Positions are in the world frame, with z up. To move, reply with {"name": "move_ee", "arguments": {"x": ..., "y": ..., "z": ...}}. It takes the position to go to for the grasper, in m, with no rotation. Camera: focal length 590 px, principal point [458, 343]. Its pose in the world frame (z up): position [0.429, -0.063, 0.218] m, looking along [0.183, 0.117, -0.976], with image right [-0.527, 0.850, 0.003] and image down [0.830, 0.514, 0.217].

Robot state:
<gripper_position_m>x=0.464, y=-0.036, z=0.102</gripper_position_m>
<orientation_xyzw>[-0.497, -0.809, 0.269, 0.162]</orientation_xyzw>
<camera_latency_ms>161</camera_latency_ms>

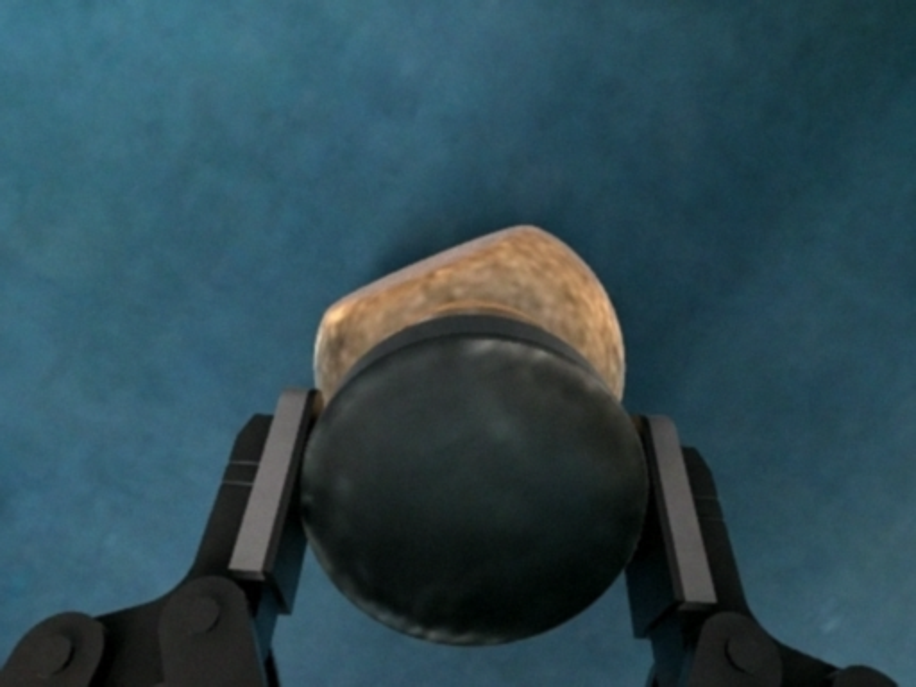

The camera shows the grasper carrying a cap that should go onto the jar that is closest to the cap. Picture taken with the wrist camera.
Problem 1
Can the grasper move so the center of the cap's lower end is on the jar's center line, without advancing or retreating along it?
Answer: {"name": "move_ee", "arguments": {"x": 0.459, "y": -0.038, "z": 0.102}}
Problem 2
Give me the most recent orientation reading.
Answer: [-0.497, -0.809, 0.269, 0.162]
